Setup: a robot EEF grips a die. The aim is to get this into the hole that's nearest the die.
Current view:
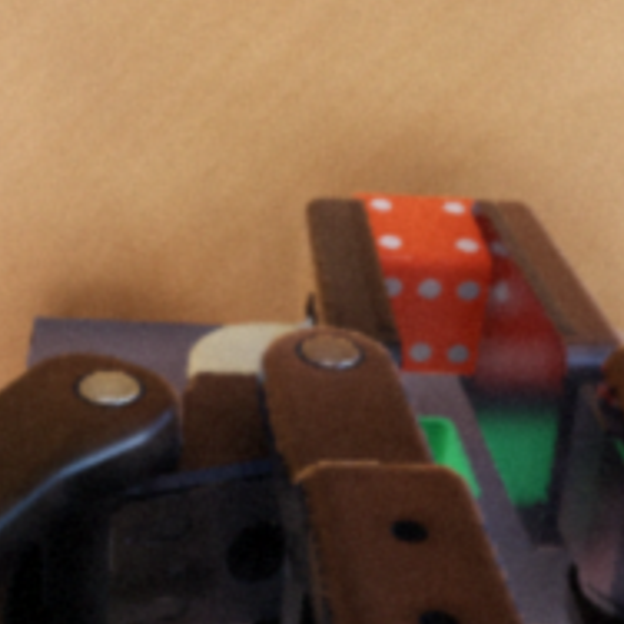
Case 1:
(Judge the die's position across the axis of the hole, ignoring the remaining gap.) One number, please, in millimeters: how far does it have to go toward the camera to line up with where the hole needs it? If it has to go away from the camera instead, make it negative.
+4.5 mm
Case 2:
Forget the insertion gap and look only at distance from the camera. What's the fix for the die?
Move it toward the camera.
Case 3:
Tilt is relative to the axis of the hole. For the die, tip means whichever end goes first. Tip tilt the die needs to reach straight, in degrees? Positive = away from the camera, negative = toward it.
-7°
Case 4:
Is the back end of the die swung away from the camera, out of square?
No
